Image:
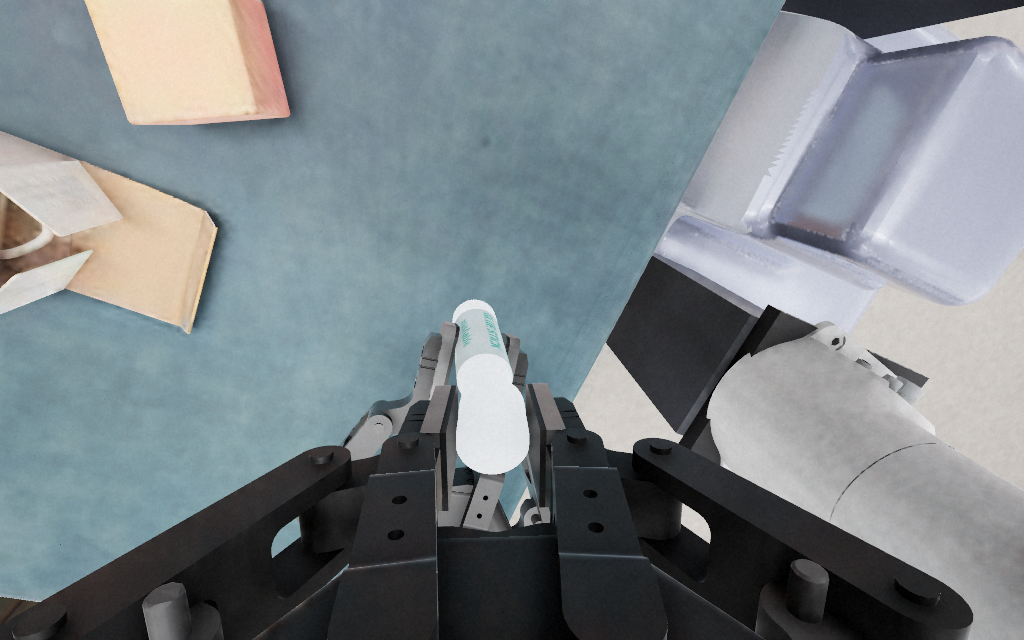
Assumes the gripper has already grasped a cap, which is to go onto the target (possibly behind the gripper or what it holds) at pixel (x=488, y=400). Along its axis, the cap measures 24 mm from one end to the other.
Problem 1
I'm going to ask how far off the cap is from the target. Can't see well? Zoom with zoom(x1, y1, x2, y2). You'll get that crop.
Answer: zoom(420, 360, 560, 500)
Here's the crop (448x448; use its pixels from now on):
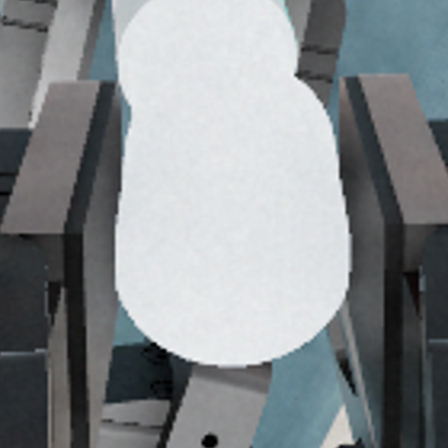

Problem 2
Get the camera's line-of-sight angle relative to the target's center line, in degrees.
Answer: 32°

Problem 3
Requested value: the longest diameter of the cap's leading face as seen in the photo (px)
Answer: 209 px

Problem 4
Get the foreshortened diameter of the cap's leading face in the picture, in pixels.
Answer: 188 px

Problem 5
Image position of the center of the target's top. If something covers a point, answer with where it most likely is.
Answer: (220, 130)

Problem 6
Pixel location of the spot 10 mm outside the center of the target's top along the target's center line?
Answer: (229, 178)

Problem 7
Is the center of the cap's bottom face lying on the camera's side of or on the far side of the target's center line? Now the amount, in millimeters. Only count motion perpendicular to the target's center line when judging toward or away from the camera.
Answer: Camera's side, 1.7 mm

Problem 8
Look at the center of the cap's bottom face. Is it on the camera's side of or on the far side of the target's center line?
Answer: Camera's side

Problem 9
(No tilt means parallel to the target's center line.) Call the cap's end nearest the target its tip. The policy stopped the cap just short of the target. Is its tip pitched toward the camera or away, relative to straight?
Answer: Its tip is pitched away from the camera.

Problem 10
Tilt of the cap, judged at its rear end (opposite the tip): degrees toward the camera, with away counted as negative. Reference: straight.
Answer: 6°

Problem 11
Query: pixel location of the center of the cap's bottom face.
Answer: (230, 153)

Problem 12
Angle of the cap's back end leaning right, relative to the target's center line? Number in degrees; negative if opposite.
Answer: -4

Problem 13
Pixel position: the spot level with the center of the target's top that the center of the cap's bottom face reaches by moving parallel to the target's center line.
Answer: (223, 117)

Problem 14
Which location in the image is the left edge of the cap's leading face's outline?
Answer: (127, 170)

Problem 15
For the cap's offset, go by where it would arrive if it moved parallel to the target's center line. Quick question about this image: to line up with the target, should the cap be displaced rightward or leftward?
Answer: It should be displaced leftward.

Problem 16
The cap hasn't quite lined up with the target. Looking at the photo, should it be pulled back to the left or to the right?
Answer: It should be pulled back to the left.
